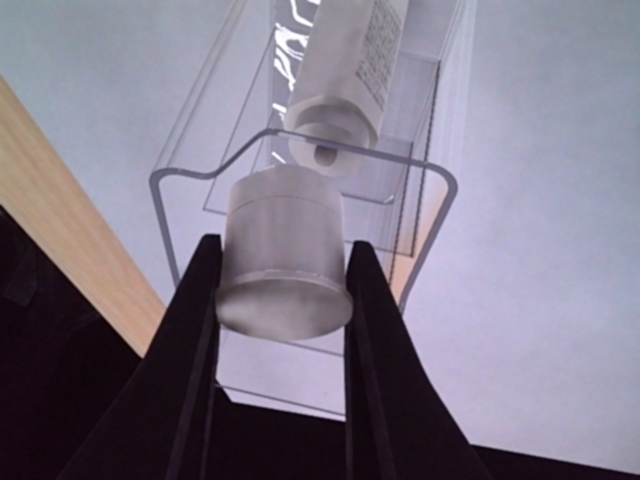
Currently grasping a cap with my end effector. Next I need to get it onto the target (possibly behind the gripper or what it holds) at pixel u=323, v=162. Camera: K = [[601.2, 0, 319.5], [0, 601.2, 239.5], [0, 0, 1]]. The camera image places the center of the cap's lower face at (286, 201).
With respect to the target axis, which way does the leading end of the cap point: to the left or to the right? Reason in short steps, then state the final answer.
Leading end at (286, 201)
20 mm back along its center line: (283, 284)
If it were straight, that would be at (261, 281)
The difference has a component of 21.5 px to the right
At about 5.16 px/mm, that's 21.5 / 5.16 = 4.2 mm
Its tail end leans asin(4.2 / 20) = 12° that way, so its leading end points to the left
Answer: left
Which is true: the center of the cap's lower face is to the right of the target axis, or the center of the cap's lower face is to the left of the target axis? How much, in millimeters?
left, 5.6 mm
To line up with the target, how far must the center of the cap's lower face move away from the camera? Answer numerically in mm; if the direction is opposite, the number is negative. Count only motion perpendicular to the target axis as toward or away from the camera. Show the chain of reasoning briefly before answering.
Leading end at (286, 201), target at (323, 162)
Gap along the axis ≈ 19.1 mm
Pushed straight on, it lands at (306, 135)
Its miss has a component of 21.7 px nearer to the camera
Scale that way ≈ 2.79 px/mm
Offset = 21.7 / 2.79 = 7.8 mm
Answer: +7.8
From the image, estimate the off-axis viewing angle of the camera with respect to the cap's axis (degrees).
54 degrees
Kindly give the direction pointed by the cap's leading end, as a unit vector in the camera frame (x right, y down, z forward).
[0.00, -0.84, 0.54]
